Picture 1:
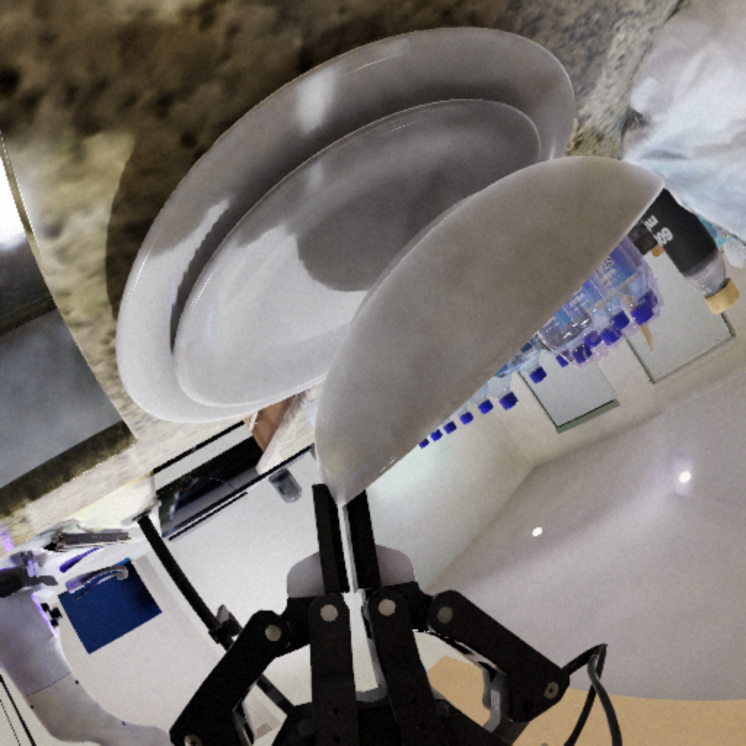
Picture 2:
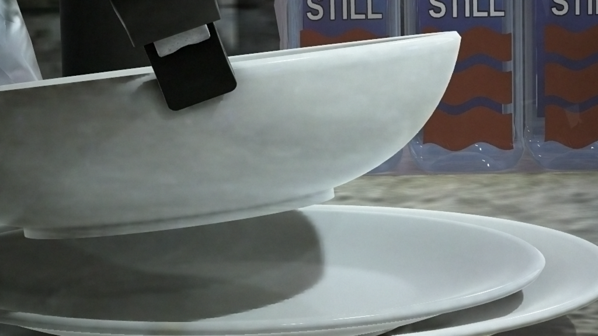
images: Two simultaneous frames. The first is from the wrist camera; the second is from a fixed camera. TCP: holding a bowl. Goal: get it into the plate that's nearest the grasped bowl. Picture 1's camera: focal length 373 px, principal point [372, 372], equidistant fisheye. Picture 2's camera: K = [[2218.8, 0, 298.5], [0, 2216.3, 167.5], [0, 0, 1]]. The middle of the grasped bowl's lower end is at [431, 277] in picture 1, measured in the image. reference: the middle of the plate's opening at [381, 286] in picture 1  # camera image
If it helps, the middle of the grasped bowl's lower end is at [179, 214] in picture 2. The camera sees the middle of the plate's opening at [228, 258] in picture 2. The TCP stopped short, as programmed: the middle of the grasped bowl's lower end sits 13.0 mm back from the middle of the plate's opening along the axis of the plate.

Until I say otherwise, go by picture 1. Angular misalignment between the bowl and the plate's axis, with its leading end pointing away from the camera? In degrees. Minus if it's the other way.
+1
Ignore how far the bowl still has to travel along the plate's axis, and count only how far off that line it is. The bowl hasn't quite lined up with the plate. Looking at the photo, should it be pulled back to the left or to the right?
It should be pulled back to the left.
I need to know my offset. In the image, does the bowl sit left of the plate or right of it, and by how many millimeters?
Right of it, 22 mm
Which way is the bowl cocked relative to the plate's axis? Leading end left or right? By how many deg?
Left, 7°
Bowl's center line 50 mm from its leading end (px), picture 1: [504, 350]
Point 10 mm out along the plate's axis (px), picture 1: [393, 301]
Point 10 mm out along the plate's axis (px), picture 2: [228, 229]
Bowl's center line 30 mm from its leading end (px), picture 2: [169, 129]
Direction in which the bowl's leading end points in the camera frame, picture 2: [0.12, 0.99, 0.06]
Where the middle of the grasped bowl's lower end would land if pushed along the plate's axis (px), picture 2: [181, 251]
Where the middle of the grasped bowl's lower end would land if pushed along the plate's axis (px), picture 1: [415, 258]
